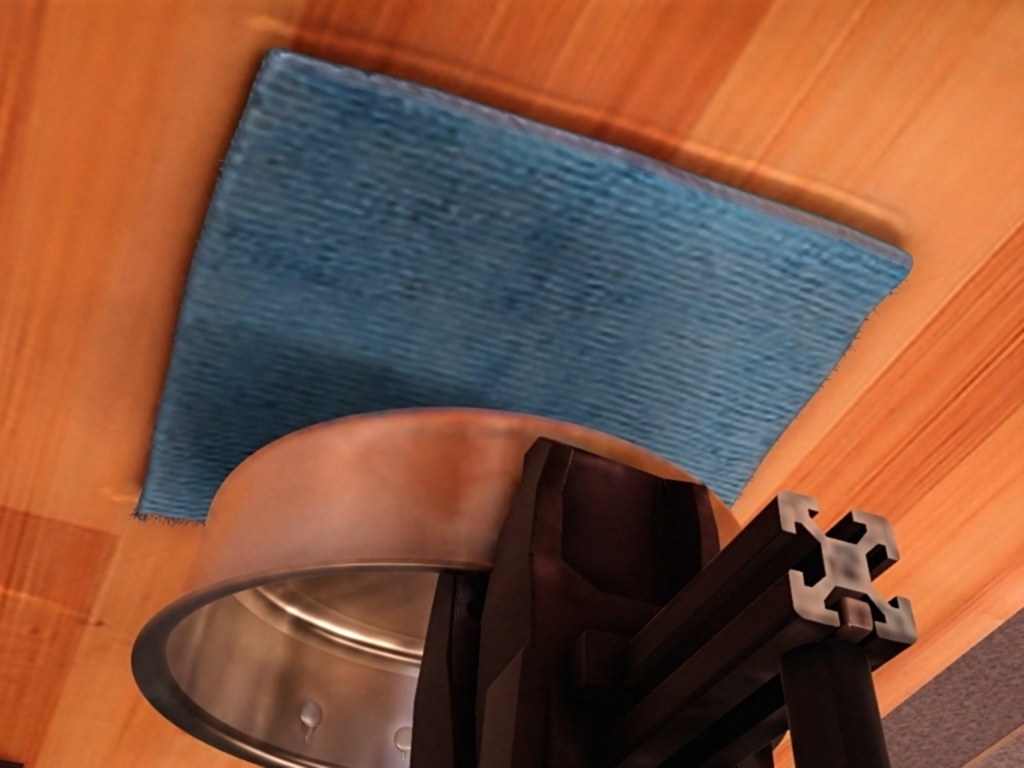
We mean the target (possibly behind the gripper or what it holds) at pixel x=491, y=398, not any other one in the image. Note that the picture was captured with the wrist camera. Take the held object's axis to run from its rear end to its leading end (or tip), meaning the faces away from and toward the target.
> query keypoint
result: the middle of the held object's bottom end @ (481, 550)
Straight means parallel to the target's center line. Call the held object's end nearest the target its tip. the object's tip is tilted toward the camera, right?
yes
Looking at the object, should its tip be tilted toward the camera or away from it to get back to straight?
away
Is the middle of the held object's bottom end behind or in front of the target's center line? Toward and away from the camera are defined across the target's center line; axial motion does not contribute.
Behind
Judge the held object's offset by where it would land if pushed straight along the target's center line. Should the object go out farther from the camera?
No
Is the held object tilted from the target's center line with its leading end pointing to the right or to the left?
Right
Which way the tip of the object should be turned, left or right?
It should be turned to the left.
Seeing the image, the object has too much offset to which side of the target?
The left
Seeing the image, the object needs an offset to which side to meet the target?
The right
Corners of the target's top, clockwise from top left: (234, 29), (925, 259), (648, 623), (132, 514)
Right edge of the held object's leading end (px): (736, 568)
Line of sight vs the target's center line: 42°
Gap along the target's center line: 26.9 mm
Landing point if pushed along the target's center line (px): (480, 439)
